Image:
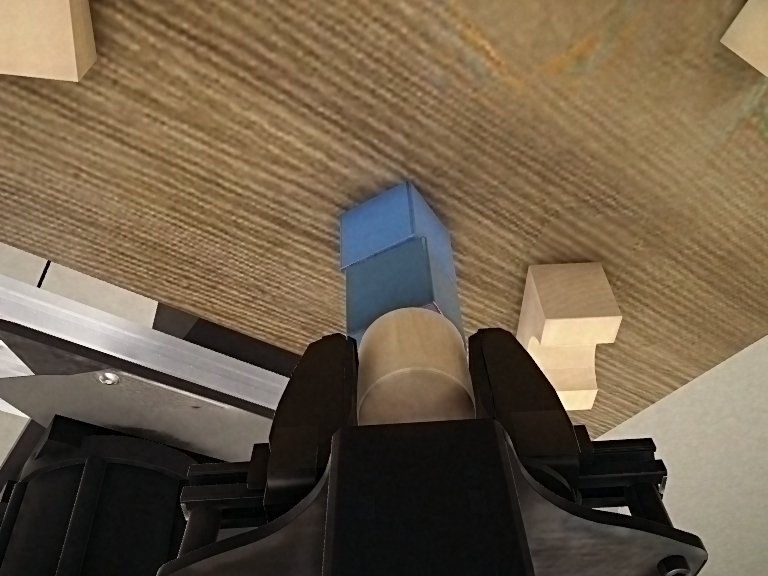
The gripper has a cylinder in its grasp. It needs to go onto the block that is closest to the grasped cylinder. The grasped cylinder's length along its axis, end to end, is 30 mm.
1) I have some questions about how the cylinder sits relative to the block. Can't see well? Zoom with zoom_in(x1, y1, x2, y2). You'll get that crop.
zoom_in(240, 120, 580, 460)
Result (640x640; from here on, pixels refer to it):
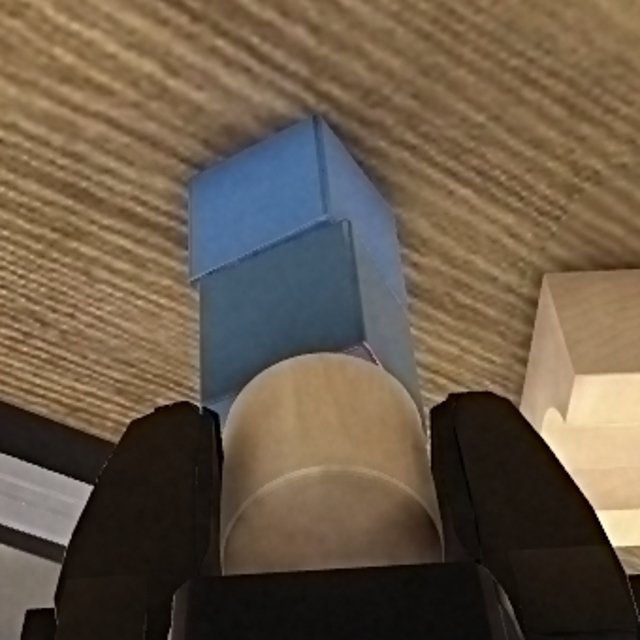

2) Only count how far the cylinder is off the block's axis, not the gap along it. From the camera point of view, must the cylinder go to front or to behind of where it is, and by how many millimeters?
To behind, 16.2 mm

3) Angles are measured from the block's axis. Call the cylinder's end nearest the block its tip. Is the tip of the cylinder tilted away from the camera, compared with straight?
Yes

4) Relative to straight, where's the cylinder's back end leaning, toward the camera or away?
It's leaning toward the camera.

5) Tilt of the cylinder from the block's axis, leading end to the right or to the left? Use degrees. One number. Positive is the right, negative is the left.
0

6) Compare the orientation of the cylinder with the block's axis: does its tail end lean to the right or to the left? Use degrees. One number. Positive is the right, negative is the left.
0
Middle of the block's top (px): x=318, y=426
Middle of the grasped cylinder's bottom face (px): x=322, y=438
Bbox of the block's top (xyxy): [195, 343, 435, 498]
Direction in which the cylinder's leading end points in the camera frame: [-0.01, -0.45, 0.89]
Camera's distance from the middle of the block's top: 21.7 cm
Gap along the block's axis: 15.4 mm
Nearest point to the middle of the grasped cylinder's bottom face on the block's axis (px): x=325, y=502
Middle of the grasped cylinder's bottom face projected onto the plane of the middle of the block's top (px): x=315, y=361
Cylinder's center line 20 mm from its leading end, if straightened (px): x=333, y=553
